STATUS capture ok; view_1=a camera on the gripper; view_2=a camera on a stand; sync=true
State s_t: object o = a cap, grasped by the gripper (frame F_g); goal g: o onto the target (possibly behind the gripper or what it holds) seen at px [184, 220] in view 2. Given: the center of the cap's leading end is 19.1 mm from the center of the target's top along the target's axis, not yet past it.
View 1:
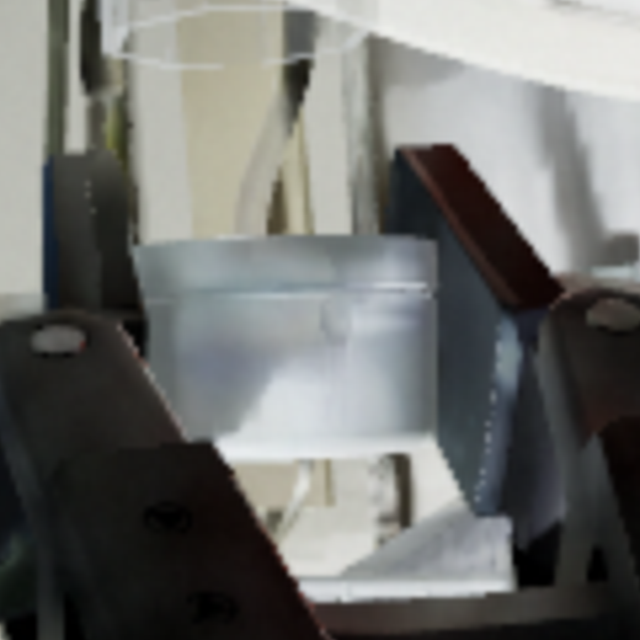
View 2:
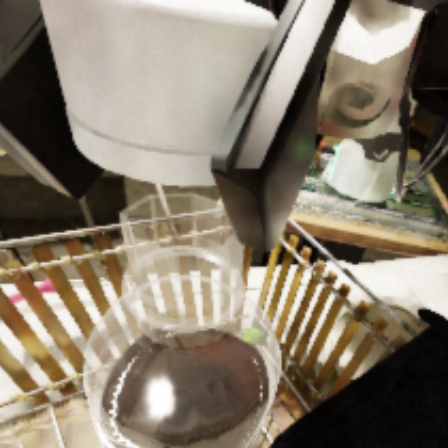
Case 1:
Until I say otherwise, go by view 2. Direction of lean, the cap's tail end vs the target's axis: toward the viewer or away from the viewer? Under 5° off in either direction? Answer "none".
none
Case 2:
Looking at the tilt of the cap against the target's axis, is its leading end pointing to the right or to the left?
right
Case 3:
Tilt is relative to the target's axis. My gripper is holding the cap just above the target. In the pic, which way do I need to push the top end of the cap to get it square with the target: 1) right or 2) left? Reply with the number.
1
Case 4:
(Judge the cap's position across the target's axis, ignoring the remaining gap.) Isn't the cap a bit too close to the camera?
Yes
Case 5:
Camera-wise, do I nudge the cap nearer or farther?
farther
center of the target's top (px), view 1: (237, 38)
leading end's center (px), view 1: (274, 248)
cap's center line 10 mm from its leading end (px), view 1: (277, 353)
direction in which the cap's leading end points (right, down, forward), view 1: [-0.01, -0.99, 0.17]
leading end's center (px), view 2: (179, 143)
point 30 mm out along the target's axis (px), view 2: (176, 57)
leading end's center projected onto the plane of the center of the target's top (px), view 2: (184, 237)
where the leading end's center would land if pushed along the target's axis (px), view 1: (262, 52)
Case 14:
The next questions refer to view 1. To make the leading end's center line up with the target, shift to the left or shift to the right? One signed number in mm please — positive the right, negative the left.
-2.3
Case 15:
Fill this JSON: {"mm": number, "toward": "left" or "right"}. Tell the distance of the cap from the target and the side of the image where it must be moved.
{"mm": 2.3, "toward": "left"}
